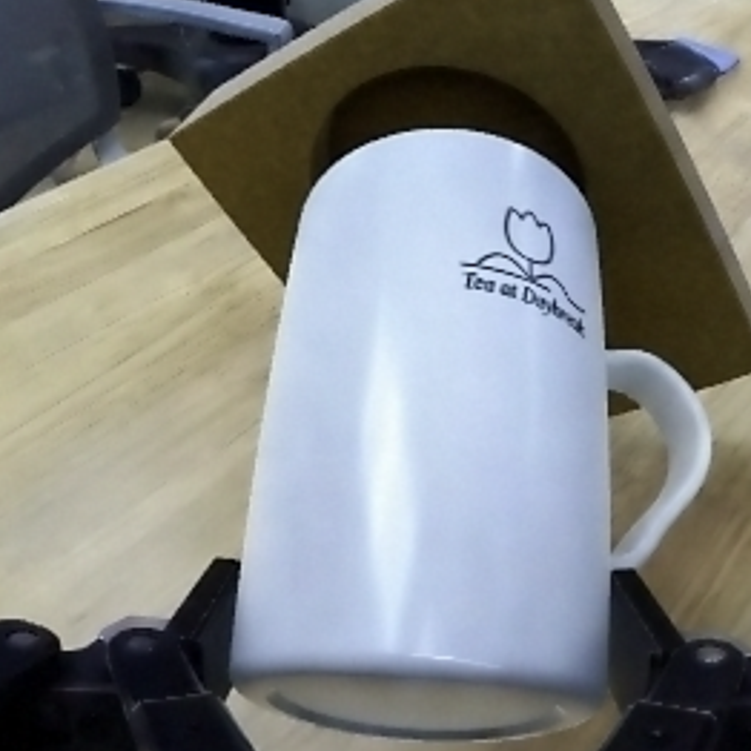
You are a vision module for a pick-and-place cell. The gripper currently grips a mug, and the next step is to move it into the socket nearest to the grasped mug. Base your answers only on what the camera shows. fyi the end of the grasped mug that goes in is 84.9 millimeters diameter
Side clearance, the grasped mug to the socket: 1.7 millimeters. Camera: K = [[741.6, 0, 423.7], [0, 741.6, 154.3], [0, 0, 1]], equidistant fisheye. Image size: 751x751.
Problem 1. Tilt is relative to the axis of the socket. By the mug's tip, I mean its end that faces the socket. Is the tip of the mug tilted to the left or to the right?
The tip is tilted to the left.
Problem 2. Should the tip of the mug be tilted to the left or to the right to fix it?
The tip should be tilted to the right.
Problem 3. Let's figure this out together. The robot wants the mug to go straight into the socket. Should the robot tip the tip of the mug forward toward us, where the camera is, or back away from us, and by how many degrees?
Back away from us, 3 degrees.
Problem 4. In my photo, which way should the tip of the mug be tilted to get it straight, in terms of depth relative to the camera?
Away from the camera
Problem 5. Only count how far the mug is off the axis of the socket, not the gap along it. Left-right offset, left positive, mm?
-5.6 mm
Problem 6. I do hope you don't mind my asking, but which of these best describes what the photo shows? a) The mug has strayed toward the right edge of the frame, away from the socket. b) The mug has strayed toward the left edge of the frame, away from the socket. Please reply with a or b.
a
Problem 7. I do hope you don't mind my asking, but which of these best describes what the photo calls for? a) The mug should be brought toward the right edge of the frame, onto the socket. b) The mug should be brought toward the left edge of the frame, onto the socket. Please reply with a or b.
b
